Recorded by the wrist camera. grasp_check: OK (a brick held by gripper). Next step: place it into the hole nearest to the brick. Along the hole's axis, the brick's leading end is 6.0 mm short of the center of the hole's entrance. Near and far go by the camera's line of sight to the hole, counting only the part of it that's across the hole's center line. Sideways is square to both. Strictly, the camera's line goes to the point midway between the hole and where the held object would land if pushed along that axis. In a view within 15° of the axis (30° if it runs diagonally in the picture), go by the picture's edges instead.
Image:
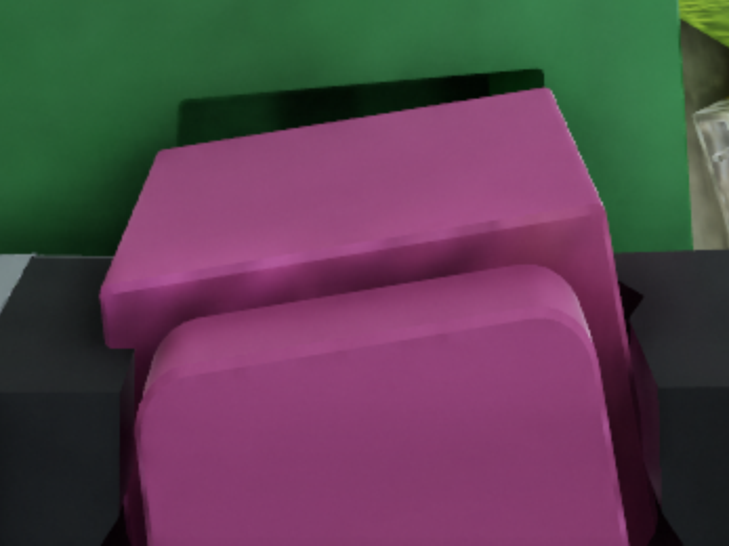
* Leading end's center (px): (384, 330)
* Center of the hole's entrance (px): (370, 292)
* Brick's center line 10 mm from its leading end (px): (388, 421)
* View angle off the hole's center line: 29°
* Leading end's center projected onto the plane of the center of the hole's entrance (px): (366, 292)
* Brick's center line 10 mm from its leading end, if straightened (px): (423, 409)
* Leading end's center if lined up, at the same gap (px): (389, 331)
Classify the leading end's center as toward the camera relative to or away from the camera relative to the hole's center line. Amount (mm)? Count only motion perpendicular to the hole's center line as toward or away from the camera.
Toward, 0.3 mm
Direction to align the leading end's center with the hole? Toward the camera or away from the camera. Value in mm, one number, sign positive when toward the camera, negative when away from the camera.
-0.3
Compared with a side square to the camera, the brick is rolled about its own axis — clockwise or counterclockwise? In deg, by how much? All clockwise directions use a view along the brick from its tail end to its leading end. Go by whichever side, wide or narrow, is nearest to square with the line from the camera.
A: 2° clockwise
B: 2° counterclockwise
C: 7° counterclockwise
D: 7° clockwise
C
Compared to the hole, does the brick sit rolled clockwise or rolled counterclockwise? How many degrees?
Counterclockwise, 9°
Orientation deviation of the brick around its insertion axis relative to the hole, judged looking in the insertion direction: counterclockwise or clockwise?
counterclockwise
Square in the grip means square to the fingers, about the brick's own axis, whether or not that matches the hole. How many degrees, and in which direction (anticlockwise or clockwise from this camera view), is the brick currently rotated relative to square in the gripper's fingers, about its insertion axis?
8°, anticlockwise
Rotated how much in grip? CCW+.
+8°
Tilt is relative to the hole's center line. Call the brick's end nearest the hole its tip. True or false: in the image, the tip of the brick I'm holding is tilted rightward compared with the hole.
True
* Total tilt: 14°
